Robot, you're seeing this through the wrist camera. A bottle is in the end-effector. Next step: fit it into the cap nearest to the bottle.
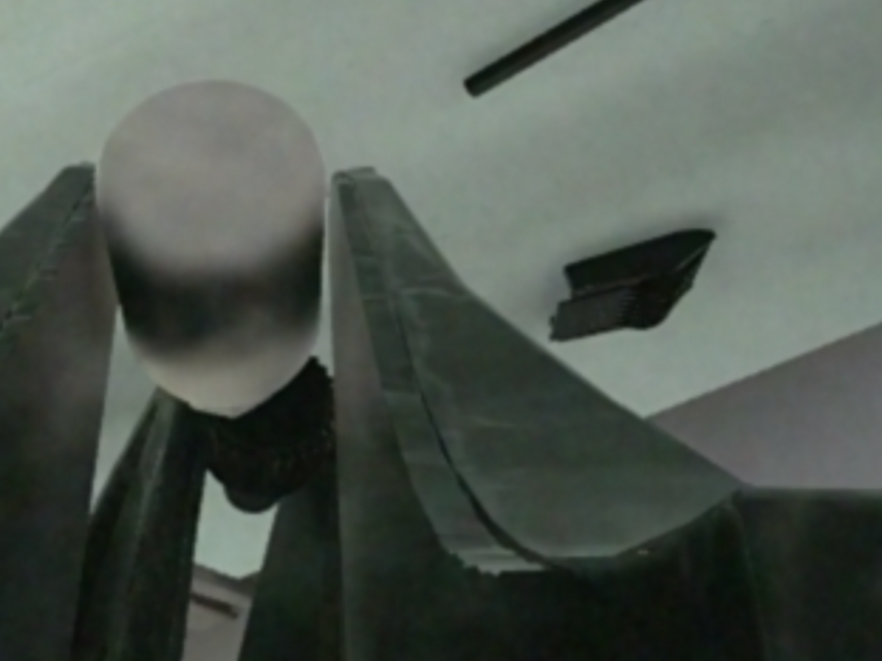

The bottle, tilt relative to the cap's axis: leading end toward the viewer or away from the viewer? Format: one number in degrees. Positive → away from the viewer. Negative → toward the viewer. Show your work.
Leading end at (227, 367)
30 mm back along its center line: (216, 231)
If it were straight, that would be at (250, 203)
The difference has a component of 31.4 px toward the viewer
At about 8.64 px/mm, that's 31.4 / 8.64 = 3.6 mm
Its rear end leans asin(3.6 / 30) = 7° that way, so its leading end points away from the viewer
Final answer: +7

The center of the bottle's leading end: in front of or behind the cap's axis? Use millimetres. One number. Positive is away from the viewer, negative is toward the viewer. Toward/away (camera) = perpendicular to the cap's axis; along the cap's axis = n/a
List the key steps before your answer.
Leading end at (227, 367), cap at (270, 394)
Gap along the axis ≈ 3.7 mm
Pushed straight in, it lands at (224, 384)
Its miss has a component of 3.2 px away from the viewer
Scale that way ≈ 7.77 px/mm
Offset = 3.2 / 7.77 = 0.4 mm
Final answer: +0.4

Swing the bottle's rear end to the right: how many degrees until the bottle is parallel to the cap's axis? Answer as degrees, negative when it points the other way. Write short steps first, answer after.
Leading end at (227, 367)
30 mm back along its center line: (216, 231)
If it were straight, that would be at (250, 203)
The difference has a component of 28.7 px to the left
At about 10.8 px/mm, that's 28.7 / 10.8 = 2.7 mm
Its rear end leans asin(2.7 / 30) = 5° that way, so its leading end points to the right
Final answer: +5

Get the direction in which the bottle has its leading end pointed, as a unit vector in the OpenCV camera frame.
[-0.02, 0.50, 0.87]

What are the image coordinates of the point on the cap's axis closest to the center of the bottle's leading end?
(273, 378)
